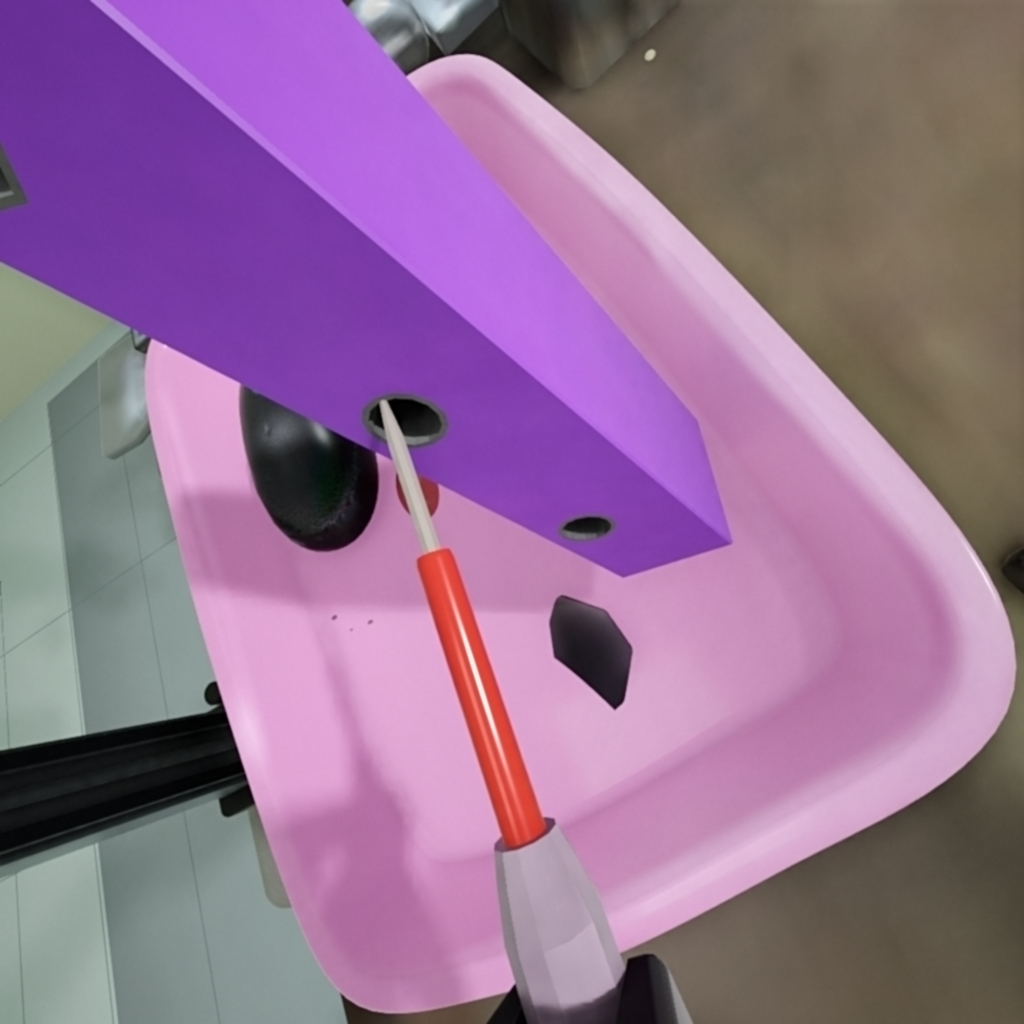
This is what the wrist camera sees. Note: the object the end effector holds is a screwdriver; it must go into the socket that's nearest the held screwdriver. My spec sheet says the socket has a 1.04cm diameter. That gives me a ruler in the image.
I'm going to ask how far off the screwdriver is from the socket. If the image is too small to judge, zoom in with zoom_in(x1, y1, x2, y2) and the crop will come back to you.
zoom_in(160, 290, 540, 670)
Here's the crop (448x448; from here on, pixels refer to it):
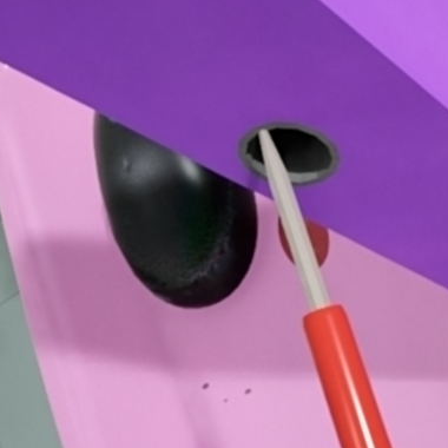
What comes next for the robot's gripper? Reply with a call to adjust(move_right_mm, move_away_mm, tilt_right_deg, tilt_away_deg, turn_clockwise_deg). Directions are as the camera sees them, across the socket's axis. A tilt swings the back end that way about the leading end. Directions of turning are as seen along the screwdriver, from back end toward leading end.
adjust(3.3, 5.1, -21, -9, 0)
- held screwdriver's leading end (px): x=263, y=132
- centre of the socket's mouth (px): x=289, y=156
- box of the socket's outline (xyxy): [246, 128, 331, 182]
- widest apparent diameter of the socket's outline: 86 px
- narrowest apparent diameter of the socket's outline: 53 px
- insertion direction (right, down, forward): [-0.04, -0.87, 0.49]
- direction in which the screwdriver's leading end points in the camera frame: [-0.34, -0.91, 0.25]
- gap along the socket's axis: 1 mm
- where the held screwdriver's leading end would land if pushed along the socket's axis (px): x=263, y=124
